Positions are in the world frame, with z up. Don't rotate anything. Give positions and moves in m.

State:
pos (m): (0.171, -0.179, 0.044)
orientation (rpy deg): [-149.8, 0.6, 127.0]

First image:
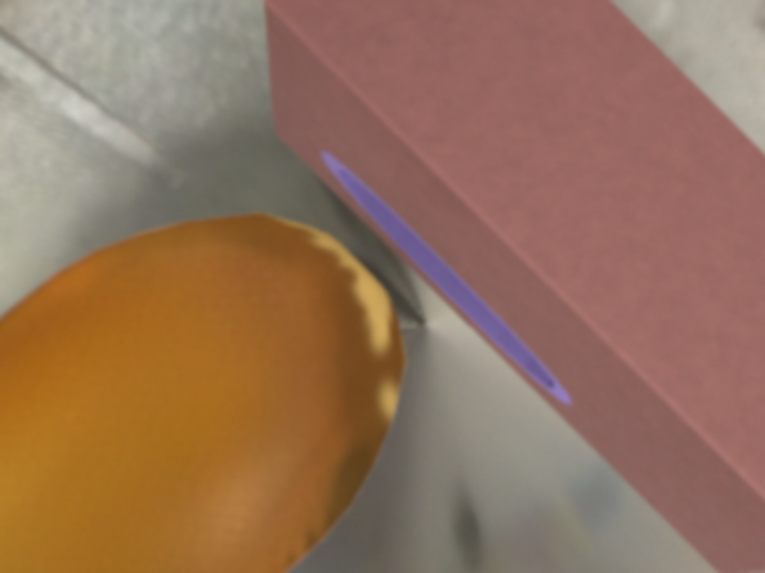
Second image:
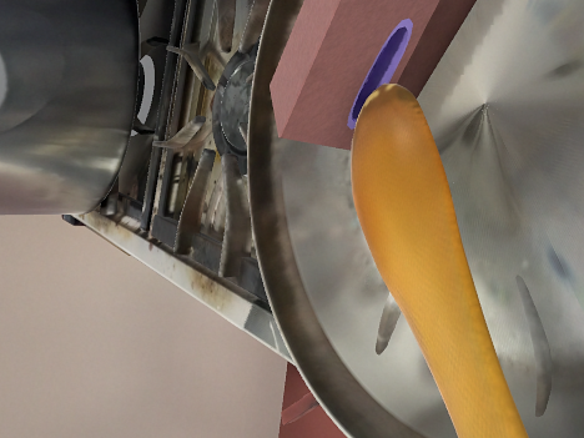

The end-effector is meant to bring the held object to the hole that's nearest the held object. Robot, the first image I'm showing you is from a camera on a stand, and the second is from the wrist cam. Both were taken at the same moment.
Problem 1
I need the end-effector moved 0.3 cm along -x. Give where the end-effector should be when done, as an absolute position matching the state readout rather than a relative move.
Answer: (0.168, -0.179, 0.044)
